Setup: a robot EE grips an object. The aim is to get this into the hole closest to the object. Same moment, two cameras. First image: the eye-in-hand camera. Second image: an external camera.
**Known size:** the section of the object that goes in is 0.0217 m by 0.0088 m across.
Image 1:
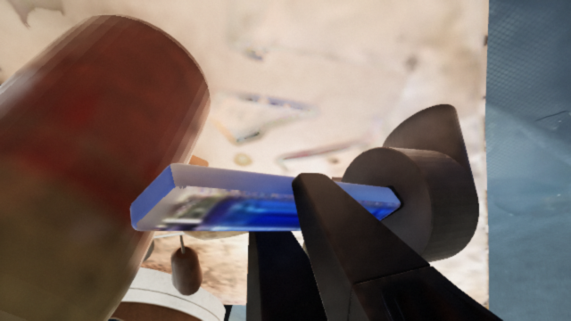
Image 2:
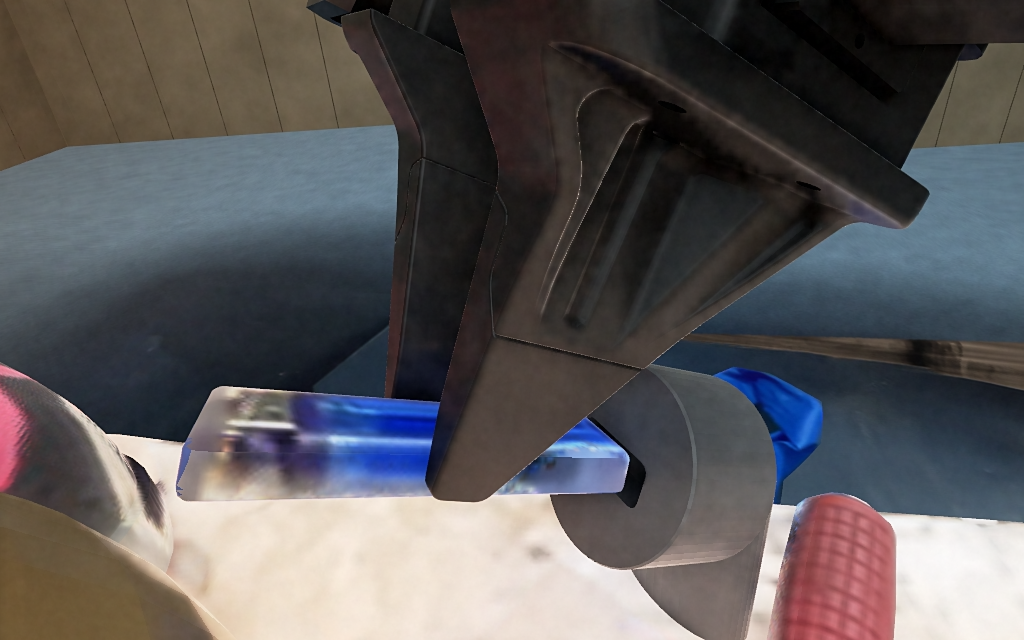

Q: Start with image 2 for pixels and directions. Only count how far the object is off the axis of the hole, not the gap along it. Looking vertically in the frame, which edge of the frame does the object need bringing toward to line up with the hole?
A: The bottom edge
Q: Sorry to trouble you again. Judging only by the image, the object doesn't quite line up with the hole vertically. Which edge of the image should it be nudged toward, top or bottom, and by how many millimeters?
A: Bottom, 2.0 mm
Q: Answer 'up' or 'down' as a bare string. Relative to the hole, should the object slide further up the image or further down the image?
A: down
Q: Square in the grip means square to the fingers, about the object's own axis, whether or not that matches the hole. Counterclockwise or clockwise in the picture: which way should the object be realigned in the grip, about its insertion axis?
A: clockwise
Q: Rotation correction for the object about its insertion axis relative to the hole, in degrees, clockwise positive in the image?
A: +4
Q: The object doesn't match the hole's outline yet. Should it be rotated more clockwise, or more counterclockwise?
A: It should be rotated more clockwise.
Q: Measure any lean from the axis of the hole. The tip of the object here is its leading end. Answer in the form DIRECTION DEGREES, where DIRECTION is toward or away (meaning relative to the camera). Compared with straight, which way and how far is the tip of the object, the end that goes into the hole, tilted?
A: toward 5
